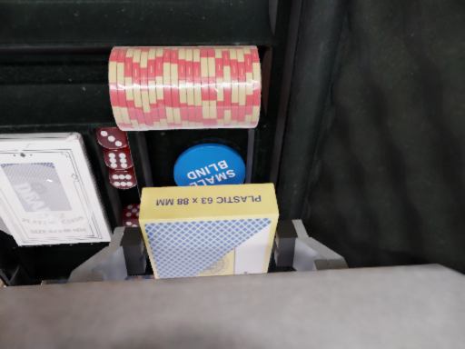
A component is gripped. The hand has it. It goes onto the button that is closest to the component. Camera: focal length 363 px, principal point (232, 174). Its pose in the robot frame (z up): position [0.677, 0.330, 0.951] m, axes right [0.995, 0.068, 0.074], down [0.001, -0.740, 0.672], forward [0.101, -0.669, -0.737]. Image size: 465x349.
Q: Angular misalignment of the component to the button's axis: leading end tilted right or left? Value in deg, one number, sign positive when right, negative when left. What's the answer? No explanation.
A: 0
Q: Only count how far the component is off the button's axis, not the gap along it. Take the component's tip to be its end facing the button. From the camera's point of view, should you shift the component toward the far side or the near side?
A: The near side
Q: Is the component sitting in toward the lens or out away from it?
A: out
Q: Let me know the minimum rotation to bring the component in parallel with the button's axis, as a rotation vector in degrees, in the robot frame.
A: [-6, 0, 0]
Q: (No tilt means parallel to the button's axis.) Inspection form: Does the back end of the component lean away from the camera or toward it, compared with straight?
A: The back end leans 6° away from the camera.
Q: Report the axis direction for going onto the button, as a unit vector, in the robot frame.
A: [0.00, 0.00, -1.00]
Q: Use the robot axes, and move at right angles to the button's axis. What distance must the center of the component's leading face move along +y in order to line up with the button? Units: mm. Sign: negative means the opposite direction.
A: 4
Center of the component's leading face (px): (210, 234)
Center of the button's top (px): (210, 175)
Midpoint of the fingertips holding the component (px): (210, 232)
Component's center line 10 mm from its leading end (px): (211, 249)
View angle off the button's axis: 42 degrees
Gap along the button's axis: 47 mm
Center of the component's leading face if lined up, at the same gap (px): (212, 230)
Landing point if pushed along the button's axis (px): (208, 179)
